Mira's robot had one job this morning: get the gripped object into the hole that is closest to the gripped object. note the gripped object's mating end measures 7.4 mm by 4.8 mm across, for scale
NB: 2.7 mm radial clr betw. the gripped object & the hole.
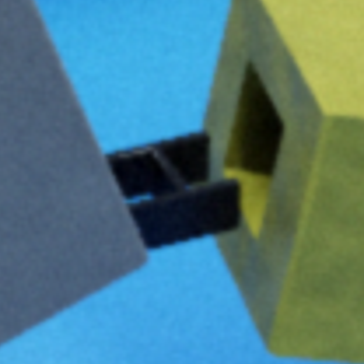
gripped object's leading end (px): (222, 179)
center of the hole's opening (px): (252, 148)
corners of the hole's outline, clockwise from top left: (248, 56), (284, 125), (257, 242), (221, 170)
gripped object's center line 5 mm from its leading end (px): (163, 193)
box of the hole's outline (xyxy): [221, 56, 284, 242]
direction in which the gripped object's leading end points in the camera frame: [0.95, -0.22, 0.20]
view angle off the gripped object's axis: 72°
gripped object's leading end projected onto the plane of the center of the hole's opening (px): (253, 182)
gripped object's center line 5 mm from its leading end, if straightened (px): (162, 172)
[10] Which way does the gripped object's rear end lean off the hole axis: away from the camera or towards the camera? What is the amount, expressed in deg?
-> 3° towards
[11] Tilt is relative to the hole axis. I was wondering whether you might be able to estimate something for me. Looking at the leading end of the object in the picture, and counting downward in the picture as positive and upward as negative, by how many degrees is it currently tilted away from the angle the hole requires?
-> -18°
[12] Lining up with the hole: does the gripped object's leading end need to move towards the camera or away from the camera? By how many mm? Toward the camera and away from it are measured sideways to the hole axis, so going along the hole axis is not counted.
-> 1.1 mm away
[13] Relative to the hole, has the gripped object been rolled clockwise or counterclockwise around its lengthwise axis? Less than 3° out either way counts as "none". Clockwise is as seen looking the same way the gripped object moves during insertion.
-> clockwise
